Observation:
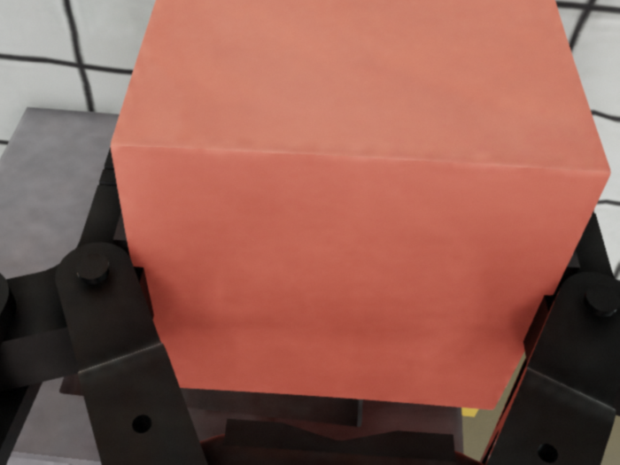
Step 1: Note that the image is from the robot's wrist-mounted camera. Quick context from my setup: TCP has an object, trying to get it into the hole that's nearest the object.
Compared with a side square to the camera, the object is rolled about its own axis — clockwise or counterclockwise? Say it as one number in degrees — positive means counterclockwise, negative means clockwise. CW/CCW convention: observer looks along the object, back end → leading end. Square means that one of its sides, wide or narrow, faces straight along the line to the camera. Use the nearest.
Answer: 2
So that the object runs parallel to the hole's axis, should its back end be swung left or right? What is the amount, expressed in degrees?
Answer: 1° left
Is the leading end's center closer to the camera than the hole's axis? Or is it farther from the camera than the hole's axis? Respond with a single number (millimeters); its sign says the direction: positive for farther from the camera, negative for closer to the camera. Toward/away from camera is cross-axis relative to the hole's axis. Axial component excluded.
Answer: -10
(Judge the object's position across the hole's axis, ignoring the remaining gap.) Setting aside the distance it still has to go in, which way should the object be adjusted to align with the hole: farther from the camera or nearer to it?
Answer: Farther
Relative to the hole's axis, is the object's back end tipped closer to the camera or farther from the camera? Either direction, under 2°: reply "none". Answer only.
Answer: none
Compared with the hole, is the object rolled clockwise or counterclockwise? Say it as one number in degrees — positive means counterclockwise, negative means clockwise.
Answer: 3
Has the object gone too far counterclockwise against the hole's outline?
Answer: Yes
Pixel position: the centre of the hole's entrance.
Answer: (232, 283)
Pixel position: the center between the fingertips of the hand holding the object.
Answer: (342, 150)
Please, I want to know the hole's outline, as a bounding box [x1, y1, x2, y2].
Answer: [58, 173, 373, 427]
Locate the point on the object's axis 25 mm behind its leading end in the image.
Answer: (337, 192)
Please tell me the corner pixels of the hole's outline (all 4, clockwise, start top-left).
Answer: (134, 173), (373, 193), (361, 427), (58, 393)
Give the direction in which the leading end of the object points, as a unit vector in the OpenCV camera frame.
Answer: [0.00, 0.67, 0.74]
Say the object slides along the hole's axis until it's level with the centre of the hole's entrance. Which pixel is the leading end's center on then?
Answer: (327, 312)
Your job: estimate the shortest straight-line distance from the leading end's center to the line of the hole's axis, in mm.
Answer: 27
